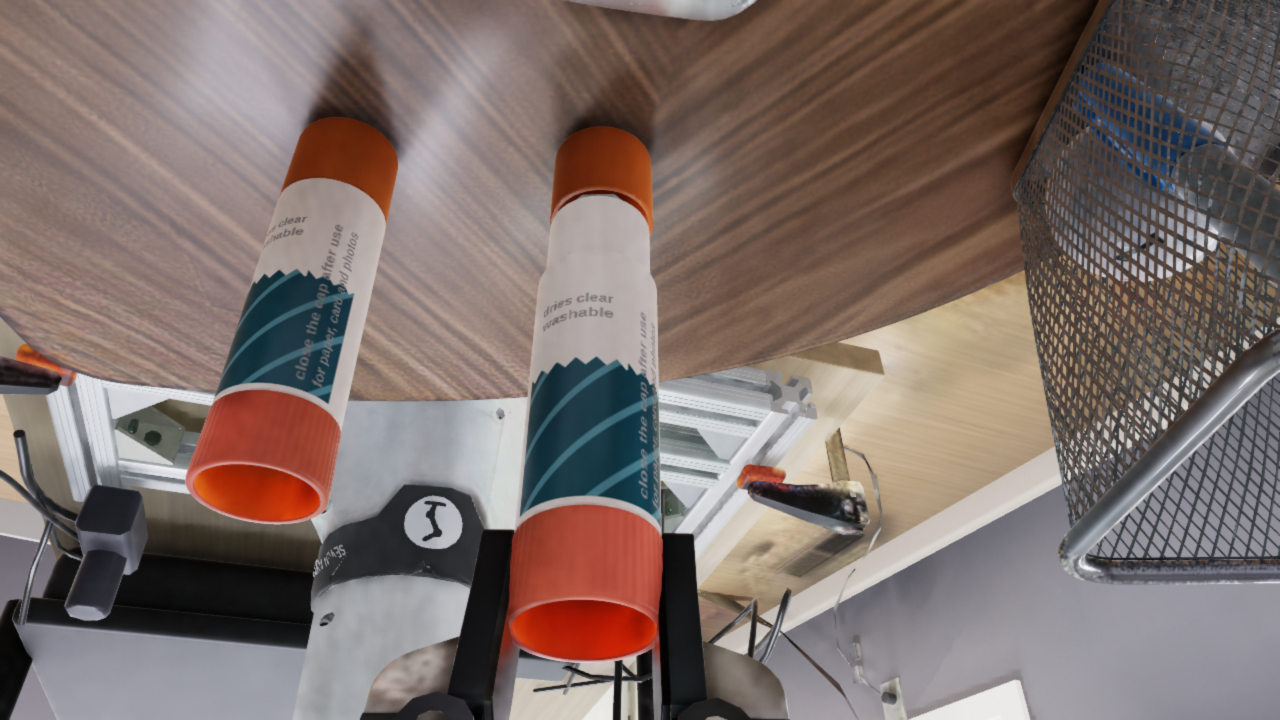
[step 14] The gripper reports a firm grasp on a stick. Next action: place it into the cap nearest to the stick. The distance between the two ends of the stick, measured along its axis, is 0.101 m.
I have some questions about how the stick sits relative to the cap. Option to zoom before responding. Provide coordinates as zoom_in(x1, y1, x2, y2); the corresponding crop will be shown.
zoom_in(320, 30, 880, 590)
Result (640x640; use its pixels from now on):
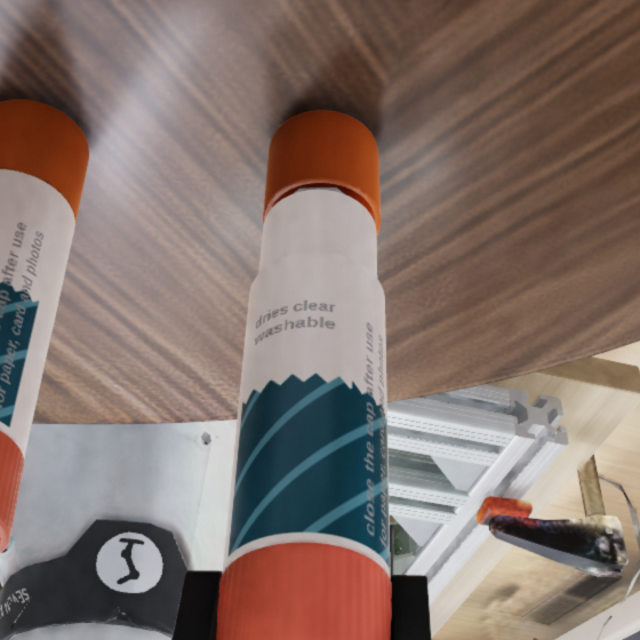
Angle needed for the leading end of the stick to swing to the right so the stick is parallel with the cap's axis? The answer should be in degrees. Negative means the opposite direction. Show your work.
Leading end at (320, 220)
50 mm back along its center line: (312, 409)
If it were straight, that would be at (315, 420)
The difference has a component of 2.7 px to the left
At about 5.62 px/mm, that's 2.7 / 5.62 = 0.5 mm
Its rear end leans asin(0.5 / 50) = 1° that way, so its leading end points to the right
Final answer: -1
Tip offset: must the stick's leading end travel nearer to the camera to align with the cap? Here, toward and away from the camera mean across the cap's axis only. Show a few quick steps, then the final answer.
Leading end at (320, 220), cap at (322, 222)
Gap along the axis ≈ 11.2 mm
Pushed straight in, it lands at (321, 183)
Its miss has a component of 38.7 px nearer to the camera
Scale that way ≈ 3.32 px/mm
Offset = 38.7 / 3.32 = 11.7 mm
Final answer: no
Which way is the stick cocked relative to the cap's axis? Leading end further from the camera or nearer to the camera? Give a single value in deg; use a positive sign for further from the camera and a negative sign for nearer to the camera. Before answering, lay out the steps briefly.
Leading end at (320, 220)
50 mm back along its center line: (312, 409)
If it were straight, that would be at (315, 420)
The difference has a component of 10.1 px nearer to the camera
At about 3.16 px/mm, that's 10.1 / 3.16 = 3.2 mm
Its rear end leans asin(3.2 / 50) = 4° that way, so its leading end points further from the camera
Final answer: 4
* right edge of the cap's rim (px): (375, 223)
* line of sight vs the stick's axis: 41 degrees
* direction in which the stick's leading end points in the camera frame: [0.00, -0.77, 0.64]
